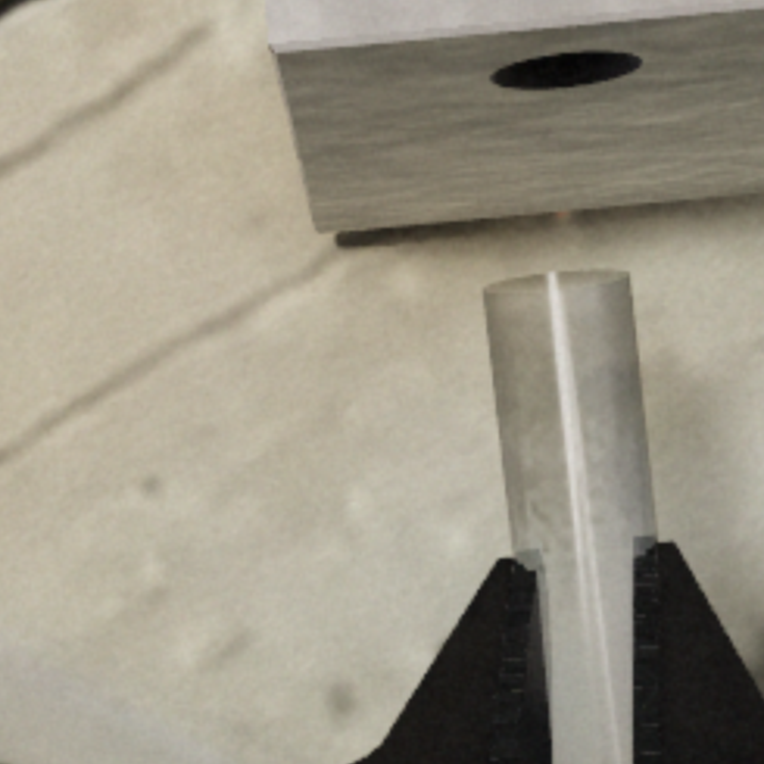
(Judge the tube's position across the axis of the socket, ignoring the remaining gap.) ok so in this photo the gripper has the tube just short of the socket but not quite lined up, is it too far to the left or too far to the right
too far to the left
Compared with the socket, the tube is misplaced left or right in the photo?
Left
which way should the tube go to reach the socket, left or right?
right
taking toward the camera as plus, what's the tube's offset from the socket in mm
+1.6 mm
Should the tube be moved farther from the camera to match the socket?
Yes
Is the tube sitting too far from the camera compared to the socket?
No
